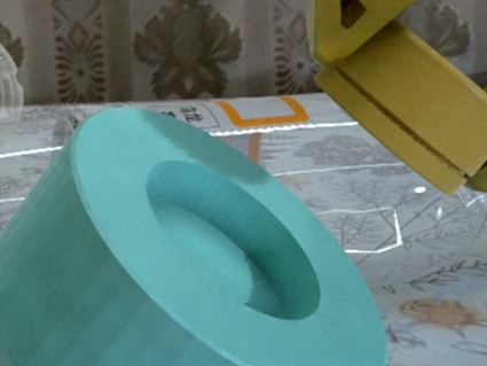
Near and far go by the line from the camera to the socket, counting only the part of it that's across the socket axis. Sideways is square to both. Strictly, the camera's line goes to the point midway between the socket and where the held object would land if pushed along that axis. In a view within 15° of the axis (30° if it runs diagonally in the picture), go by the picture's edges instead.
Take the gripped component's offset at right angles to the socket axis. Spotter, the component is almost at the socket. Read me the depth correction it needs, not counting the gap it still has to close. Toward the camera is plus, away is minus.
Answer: +13 mm
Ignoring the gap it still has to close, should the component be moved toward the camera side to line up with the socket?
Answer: Yes
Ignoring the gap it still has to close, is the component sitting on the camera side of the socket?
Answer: No
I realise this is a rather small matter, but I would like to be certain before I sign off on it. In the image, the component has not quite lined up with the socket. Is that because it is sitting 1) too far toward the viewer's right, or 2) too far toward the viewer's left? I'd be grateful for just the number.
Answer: 1
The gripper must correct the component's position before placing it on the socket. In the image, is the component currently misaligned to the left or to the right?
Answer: To the right
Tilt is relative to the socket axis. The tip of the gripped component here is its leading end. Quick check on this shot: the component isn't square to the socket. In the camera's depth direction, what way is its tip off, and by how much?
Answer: Toward the camera, 14°
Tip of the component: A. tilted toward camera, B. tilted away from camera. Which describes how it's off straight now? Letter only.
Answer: A
